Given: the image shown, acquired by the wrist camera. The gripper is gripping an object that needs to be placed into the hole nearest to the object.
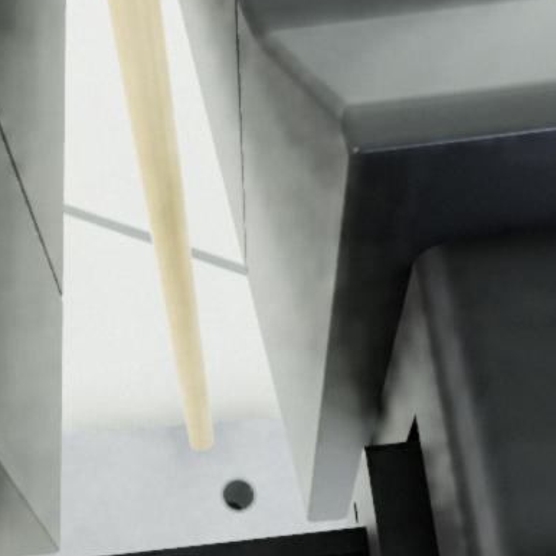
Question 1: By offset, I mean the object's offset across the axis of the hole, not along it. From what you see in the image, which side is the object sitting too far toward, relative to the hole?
The left

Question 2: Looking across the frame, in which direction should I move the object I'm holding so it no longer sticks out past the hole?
To the right.

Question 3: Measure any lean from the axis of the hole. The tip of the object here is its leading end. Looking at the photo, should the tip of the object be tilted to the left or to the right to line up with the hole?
To the left.

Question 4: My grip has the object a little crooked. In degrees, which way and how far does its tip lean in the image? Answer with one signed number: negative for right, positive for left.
-8°

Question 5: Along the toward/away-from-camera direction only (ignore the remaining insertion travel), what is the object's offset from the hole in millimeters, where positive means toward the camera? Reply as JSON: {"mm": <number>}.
{"mm": -5}

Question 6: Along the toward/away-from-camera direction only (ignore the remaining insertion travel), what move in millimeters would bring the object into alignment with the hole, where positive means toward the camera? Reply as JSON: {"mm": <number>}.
{"mm": 5}
